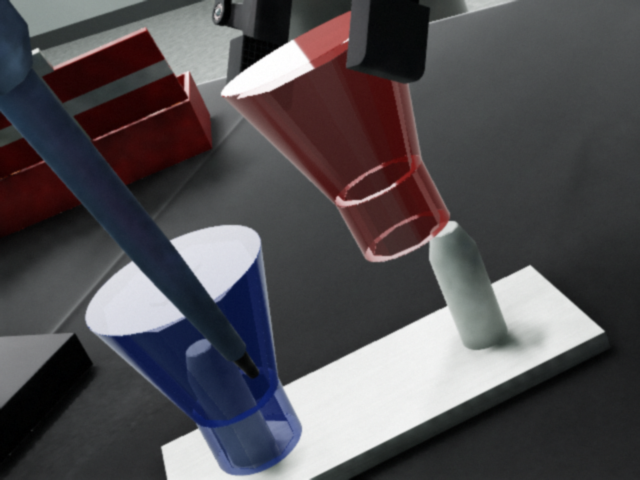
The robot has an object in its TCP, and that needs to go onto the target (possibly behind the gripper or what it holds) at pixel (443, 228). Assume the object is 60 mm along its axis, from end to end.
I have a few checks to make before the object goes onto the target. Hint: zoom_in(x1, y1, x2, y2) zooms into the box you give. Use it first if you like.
zoom_in(330, 130, 480, 280)
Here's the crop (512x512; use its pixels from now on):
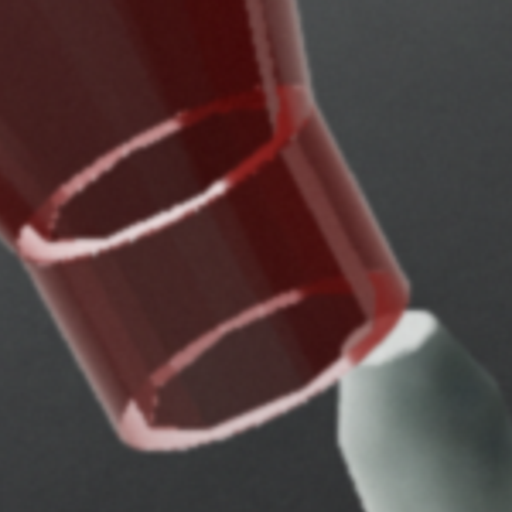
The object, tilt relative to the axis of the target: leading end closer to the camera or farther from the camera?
Closer
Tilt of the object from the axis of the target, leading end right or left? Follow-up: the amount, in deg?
6 degrees right
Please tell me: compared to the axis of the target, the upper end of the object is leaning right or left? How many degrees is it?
6 degrees left
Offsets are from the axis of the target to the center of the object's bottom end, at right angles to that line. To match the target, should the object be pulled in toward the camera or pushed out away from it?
Pushed out
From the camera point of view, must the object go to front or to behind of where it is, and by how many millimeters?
To behind, 1 mm
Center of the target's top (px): (387, 335)
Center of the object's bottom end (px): (263, 361)
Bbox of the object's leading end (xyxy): [119, 272, 411, 453]
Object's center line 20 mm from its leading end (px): (153, 154)
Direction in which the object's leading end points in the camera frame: [0.47, 0.83, 0.30]
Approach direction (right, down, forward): [0.37, 0.83, 0.42]
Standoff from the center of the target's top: 3 mm
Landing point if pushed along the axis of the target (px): (274, 386)
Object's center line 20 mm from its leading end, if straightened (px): (179, 152)
